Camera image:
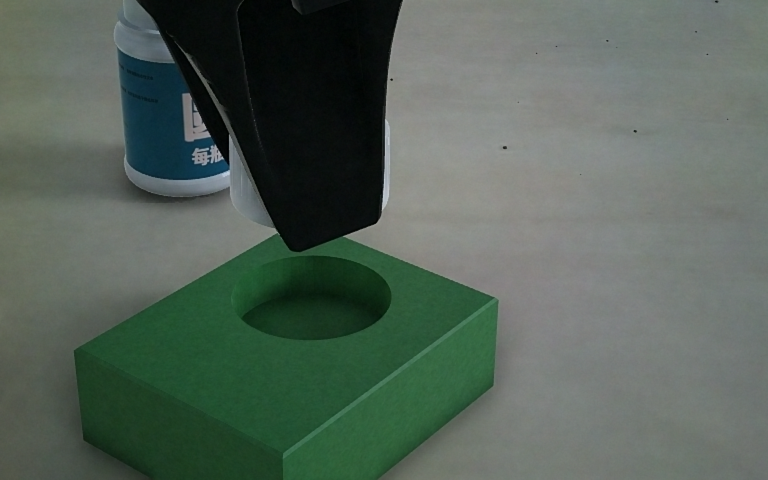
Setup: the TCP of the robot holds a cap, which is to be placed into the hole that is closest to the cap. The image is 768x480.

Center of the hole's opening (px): (311, 295)
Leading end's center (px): (309, 196)
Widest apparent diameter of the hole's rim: 160 px
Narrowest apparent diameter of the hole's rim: 84 px
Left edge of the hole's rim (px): (231, 297)
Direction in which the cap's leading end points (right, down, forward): [-0.02, 0.89, 0.46]
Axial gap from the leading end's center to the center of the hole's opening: 26.7 mm
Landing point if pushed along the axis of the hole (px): (311, 296)
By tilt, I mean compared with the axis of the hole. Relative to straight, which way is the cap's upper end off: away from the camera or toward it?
Its upper end is off away from the camera.
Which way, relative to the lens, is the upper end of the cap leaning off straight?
Away from the lens
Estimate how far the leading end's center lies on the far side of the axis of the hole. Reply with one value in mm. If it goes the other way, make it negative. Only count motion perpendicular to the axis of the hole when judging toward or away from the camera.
-0.4
